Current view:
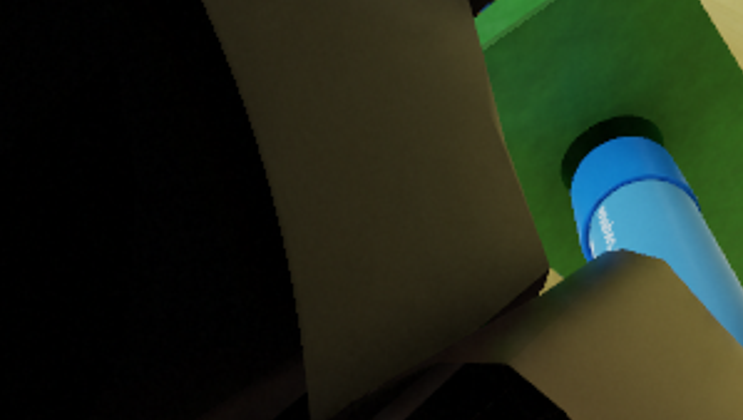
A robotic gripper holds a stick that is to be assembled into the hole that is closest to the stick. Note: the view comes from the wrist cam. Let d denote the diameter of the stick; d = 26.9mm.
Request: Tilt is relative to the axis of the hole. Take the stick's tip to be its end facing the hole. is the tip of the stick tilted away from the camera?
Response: yes
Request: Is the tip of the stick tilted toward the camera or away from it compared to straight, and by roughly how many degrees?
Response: Away from the camera, 18.4°
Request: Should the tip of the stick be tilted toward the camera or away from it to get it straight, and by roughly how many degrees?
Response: Toward the camera, 18.4°
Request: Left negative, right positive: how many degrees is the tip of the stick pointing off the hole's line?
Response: 2.0°
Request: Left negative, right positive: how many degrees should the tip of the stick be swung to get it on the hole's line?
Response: -2.0°
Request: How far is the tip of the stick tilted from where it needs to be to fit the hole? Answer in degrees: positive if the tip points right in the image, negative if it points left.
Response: +2.0°
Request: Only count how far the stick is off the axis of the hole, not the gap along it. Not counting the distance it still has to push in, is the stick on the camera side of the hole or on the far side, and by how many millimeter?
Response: On the camera side, 2.5 mm.
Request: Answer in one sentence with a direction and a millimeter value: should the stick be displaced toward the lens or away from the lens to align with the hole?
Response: It should be displaced 2.5 mm away from the lens.
